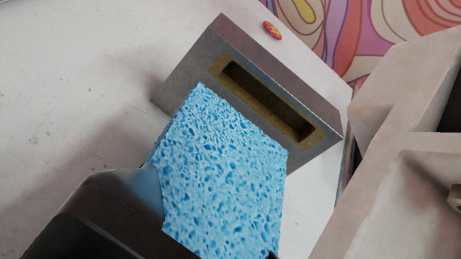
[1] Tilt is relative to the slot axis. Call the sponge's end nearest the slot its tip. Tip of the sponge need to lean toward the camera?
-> No
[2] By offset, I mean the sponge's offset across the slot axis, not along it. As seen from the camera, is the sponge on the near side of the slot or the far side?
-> far
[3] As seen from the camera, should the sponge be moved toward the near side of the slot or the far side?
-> near
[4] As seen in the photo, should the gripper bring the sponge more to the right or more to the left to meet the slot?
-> It should bring it more to the right.
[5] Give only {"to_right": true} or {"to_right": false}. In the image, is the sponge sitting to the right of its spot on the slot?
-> {"to_right": false}
